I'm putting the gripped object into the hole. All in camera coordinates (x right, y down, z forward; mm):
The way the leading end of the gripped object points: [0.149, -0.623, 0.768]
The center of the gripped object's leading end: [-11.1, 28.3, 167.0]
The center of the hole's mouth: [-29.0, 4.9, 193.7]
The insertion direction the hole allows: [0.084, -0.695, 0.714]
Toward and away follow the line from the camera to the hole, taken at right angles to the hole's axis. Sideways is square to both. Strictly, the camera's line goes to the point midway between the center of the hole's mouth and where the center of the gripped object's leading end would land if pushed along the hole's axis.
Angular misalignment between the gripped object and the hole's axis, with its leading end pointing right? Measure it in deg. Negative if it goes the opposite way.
5
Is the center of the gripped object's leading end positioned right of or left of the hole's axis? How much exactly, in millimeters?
right, 19.9 mm
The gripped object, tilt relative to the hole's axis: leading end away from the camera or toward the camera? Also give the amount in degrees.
away, 4°
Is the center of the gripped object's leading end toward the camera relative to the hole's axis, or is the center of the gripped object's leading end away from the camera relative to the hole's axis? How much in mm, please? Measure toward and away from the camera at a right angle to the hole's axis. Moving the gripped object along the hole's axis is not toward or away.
toward, 6.3 mm
